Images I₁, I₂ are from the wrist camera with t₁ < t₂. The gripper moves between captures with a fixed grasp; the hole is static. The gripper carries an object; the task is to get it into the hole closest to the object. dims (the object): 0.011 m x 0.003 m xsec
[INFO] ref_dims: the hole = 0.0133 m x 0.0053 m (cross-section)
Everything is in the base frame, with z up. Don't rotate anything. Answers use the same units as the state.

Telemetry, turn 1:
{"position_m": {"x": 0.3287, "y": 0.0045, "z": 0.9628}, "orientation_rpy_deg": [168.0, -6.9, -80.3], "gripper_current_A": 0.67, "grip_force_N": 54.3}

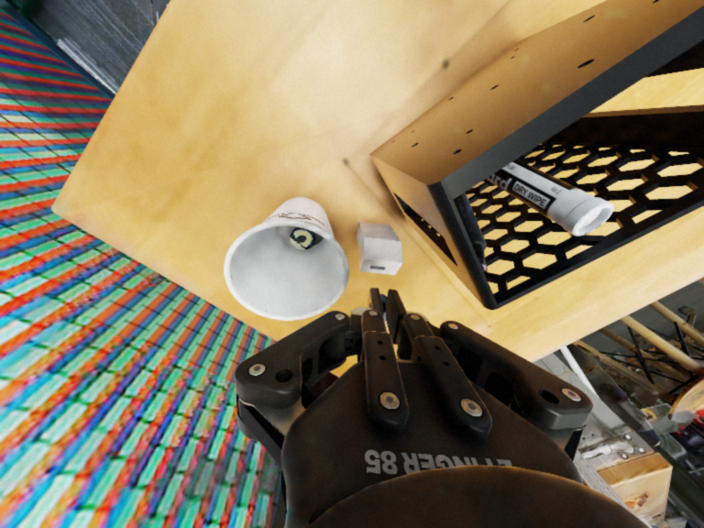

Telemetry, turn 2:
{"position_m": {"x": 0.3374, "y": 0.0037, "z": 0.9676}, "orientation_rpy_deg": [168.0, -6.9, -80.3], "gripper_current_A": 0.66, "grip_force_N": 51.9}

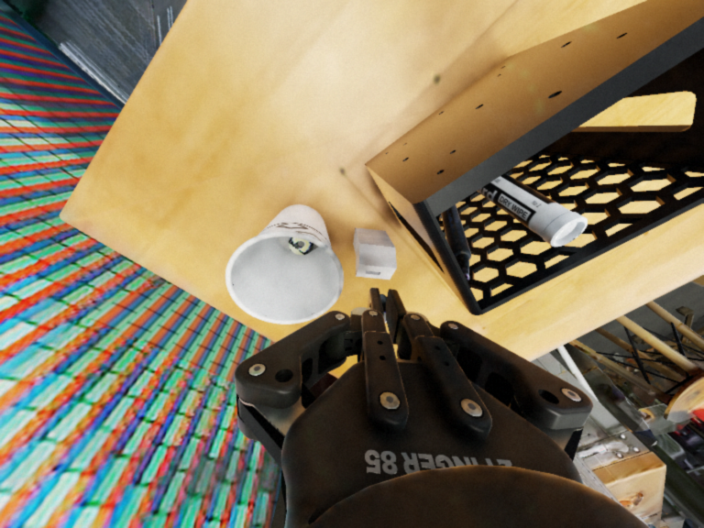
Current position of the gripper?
{"x": 0.3374, "y": 0.0037, "z": 0.9676}
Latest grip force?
51.9 N
